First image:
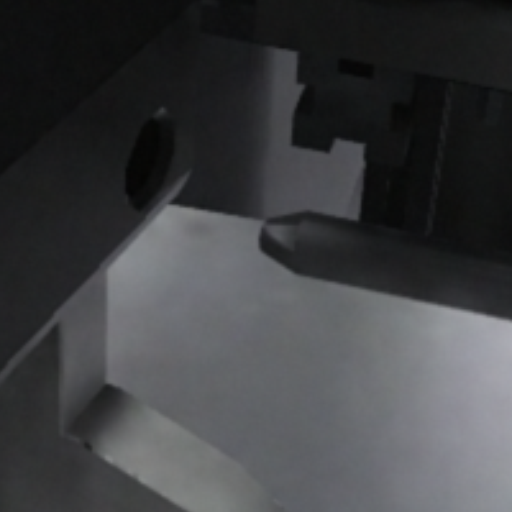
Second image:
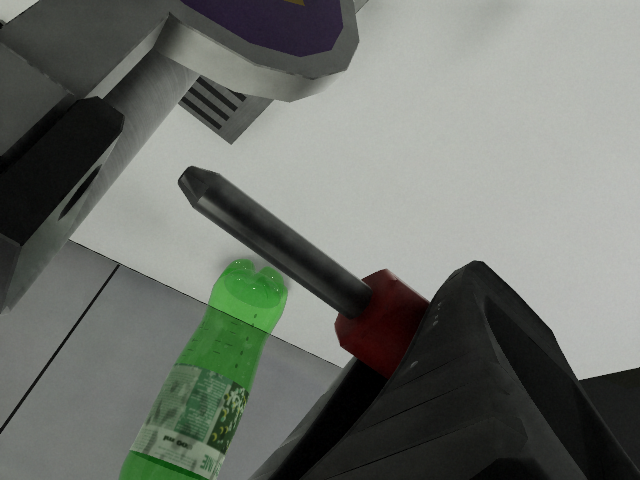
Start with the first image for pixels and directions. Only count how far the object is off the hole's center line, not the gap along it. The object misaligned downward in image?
Yes
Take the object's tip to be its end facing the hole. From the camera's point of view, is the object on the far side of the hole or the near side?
The far side
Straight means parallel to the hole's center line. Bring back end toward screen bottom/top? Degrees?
Toward screen bottom, 7°
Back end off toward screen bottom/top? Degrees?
Toward screen top, 7°
